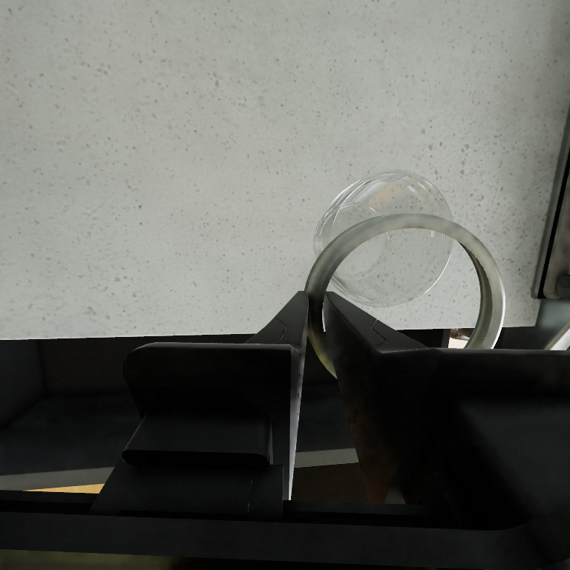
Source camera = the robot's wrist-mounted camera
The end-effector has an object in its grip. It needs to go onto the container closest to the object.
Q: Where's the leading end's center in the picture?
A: [391, 305]
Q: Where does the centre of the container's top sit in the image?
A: [392, 242]
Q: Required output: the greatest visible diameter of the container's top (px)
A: 142
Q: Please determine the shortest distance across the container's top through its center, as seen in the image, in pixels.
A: 125
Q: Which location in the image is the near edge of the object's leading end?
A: [304, 287]
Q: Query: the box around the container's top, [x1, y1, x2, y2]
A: [326, 169, 455, 308]
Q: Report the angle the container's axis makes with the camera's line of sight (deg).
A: 32
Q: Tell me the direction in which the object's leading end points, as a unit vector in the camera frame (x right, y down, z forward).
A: [0.03, -0.14, 0.99]
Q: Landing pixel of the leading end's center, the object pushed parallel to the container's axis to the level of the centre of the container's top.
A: [366, 294]
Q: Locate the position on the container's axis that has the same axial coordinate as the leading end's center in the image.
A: [424, 242]
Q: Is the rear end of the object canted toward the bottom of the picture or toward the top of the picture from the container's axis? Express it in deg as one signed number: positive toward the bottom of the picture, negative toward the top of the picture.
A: -1
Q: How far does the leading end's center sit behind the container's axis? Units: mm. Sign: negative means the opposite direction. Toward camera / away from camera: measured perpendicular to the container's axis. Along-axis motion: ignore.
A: -8
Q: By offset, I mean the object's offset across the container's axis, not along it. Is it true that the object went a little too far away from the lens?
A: No
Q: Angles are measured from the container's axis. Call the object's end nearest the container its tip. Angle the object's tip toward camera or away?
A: toward
